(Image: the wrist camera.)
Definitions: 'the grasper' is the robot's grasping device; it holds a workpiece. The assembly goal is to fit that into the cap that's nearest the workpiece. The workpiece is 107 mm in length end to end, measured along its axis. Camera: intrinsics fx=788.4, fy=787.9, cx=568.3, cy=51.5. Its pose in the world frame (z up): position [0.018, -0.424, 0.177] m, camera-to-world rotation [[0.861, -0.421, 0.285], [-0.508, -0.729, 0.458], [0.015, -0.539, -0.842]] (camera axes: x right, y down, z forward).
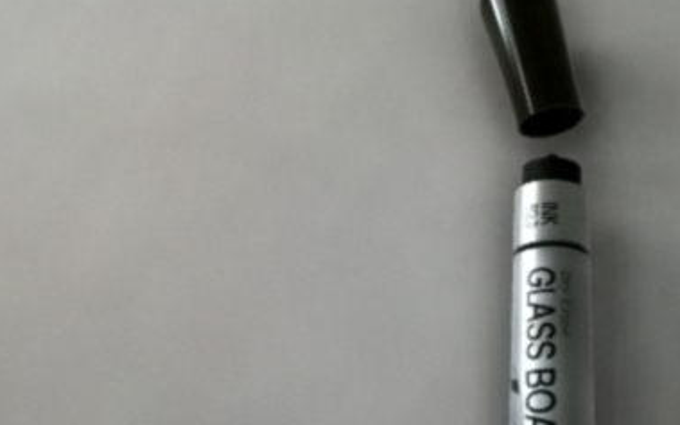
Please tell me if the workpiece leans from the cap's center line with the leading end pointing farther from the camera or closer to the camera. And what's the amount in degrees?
farther, 4°
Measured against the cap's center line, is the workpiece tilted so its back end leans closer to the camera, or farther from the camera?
closer
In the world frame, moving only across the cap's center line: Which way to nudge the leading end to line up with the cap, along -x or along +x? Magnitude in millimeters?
+x, 2.2 mm
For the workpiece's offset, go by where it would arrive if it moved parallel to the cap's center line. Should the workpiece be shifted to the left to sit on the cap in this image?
No
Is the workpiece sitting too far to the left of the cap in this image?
Yes
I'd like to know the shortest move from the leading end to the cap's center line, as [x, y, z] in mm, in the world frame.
[2.2, -0.5, -2.6]
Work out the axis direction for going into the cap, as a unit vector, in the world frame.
[0.28, 0.96, 0.03]
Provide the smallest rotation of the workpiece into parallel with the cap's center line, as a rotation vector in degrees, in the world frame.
[2, -1, 14]
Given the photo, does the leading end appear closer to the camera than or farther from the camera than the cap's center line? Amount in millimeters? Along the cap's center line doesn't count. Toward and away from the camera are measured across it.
closer, 2.9 mm
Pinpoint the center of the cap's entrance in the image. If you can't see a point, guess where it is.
[551, 121]
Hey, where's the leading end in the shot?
[551, 154]
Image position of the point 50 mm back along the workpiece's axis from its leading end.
[552, 390]
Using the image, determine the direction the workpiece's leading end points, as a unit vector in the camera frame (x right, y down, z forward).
[-0.01, -0.84, 0.54]
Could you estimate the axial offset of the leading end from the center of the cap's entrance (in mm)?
9.2 mm
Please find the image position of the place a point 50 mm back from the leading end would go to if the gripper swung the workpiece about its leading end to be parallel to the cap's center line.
[612, 383]
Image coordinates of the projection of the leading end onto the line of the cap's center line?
[560, 156]
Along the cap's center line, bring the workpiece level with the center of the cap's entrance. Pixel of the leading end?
[542, 118]
